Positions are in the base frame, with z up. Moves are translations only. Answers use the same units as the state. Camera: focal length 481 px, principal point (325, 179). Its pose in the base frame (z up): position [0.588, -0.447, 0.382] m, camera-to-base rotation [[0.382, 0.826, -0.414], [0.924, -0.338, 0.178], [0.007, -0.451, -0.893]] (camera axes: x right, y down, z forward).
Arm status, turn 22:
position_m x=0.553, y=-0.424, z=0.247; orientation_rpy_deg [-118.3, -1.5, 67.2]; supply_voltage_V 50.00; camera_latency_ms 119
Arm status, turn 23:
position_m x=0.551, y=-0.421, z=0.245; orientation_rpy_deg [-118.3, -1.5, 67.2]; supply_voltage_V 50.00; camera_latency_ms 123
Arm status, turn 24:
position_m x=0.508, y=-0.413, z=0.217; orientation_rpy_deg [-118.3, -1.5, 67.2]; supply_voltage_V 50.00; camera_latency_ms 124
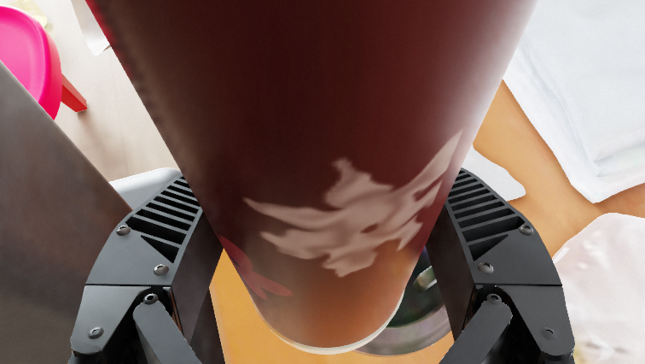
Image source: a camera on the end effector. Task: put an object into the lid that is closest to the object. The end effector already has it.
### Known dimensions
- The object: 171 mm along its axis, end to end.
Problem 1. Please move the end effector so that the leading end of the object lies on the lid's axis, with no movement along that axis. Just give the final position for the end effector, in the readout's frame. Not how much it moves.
x=0.503, y=-0.381, z=0.217
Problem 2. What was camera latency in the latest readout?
124 ms
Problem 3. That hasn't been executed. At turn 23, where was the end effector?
x=0.551, y=-0.421, z=0.245
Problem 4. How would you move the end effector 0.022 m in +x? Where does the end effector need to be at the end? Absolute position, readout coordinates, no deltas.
x=0.530, y=-0.413, z=0.217
